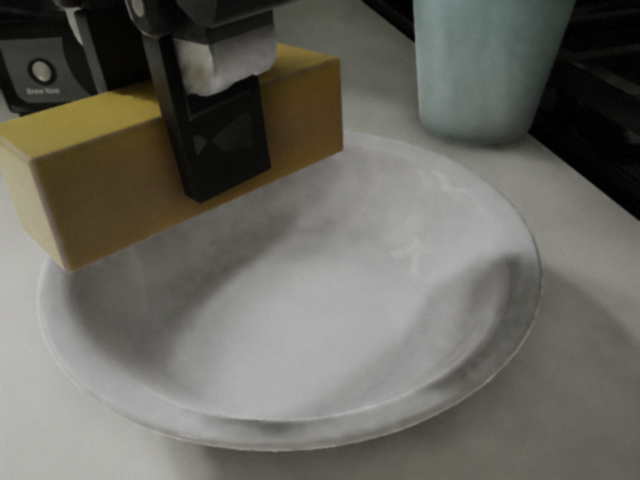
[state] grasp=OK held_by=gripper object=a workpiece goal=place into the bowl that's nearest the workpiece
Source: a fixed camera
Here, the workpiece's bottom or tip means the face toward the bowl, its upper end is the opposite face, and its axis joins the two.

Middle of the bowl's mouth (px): [289, 237]
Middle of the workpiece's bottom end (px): [197, 188]
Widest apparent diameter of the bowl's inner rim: 472 px
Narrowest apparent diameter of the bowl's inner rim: 289 px
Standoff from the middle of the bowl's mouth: 20 mm
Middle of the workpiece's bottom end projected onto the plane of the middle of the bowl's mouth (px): [207, 249]
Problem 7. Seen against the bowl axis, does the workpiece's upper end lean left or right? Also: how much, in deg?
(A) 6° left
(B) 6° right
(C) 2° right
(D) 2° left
D
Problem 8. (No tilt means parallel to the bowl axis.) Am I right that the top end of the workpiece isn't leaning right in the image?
Yes
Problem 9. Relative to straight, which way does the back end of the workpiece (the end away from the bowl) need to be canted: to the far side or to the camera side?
Camera side
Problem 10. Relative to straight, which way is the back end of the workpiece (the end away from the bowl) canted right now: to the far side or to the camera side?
Far side
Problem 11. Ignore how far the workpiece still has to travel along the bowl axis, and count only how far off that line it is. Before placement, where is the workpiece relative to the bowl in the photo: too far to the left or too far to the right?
It's too far to the left.
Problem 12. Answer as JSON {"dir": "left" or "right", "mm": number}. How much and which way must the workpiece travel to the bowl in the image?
{"dir": "right", "mm": 23}
